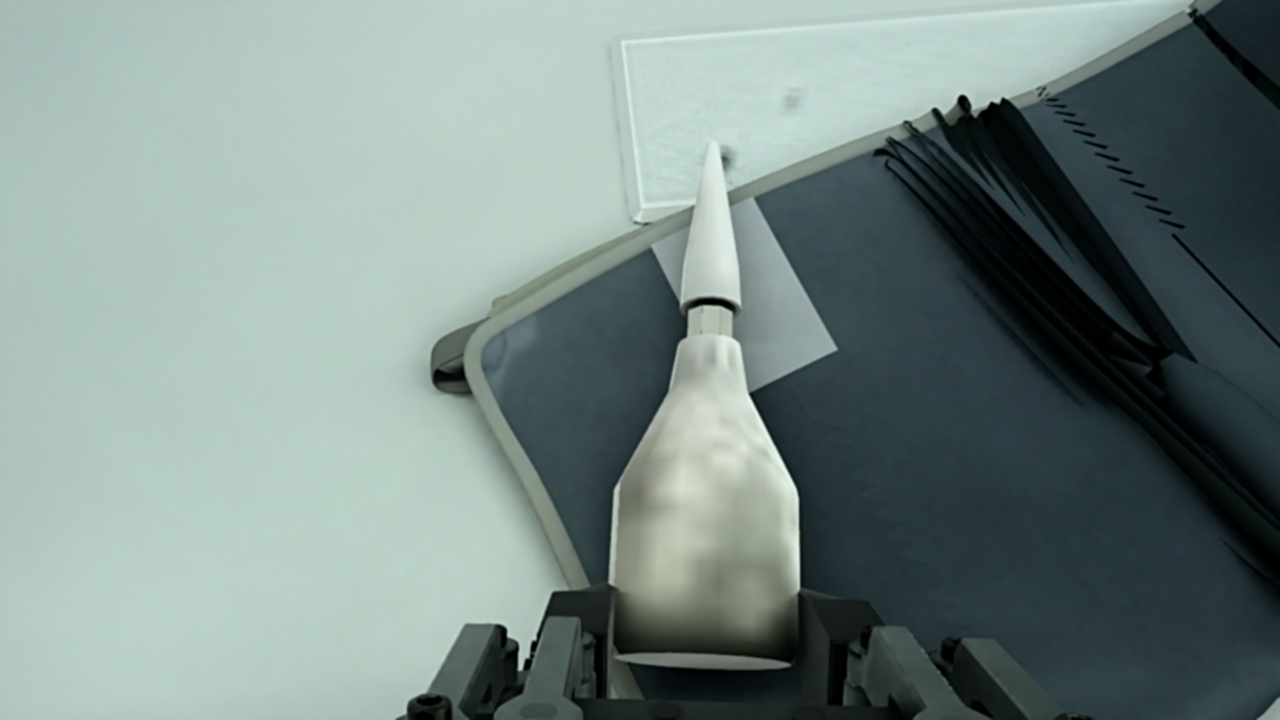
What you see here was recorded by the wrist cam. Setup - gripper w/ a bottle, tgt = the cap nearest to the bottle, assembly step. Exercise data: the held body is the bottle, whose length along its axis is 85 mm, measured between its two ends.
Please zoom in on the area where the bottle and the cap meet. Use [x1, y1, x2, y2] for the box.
[640, 230, 880, 470]
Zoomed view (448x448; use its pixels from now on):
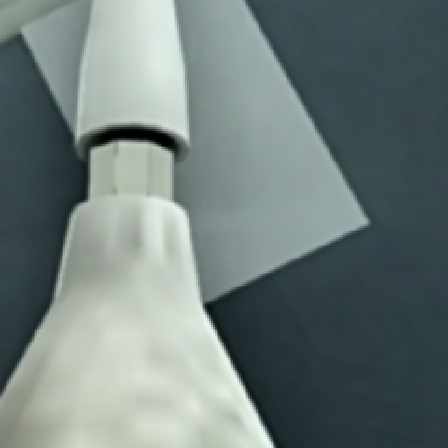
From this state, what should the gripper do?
It's lined up and straight, so slide it straight in.
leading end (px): (130, 158)
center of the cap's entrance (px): (131, 149)
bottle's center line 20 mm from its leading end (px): (127, 294)
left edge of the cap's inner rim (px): (82, 148)
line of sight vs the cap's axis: 64 degrees
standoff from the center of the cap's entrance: 0.0014 m
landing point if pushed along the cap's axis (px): (130, 148)
